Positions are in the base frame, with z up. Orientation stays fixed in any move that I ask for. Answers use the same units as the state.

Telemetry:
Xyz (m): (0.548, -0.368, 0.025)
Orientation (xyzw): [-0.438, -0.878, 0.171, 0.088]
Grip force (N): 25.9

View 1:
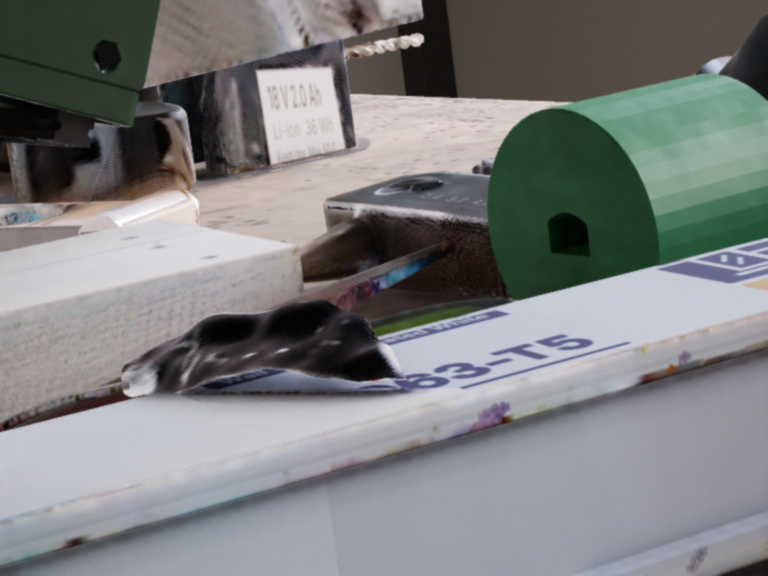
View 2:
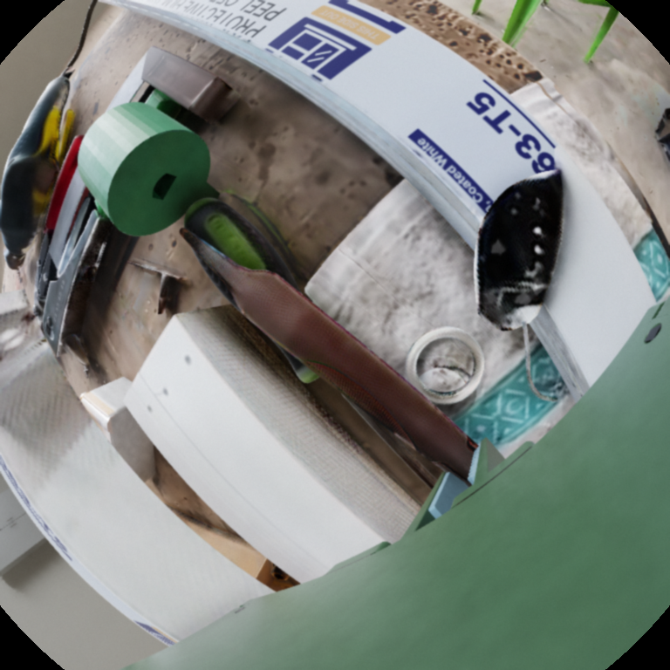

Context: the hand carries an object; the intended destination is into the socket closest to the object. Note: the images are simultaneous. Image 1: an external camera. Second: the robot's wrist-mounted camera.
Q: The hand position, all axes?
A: (0.548, -0.368, 0.025)
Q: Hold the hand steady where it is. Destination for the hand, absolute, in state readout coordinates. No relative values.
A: (0.548, -0.368, 0.025)
